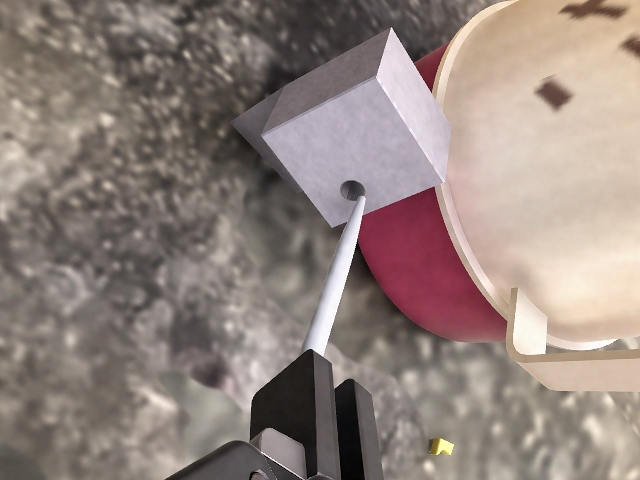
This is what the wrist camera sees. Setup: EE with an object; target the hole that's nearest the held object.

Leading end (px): (361, 198)
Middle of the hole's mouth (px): (352, 190)
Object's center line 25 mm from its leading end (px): (343, 254)
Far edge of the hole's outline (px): (350, 200)
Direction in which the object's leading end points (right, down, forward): [0.26, -0.71, 0.66]
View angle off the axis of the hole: 37°
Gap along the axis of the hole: 2.9 mm
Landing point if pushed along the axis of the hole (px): (363, 193)
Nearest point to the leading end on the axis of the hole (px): (351, 195)

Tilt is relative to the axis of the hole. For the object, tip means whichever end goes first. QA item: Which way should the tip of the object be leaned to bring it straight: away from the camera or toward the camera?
The tip should be leaned 7° away from the camera.

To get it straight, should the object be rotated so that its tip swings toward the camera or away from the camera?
Away from the camera

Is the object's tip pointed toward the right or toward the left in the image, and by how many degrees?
Toward the right, 2°

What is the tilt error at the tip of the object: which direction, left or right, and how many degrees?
Right, 2°
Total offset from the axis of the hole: 3.6 mm
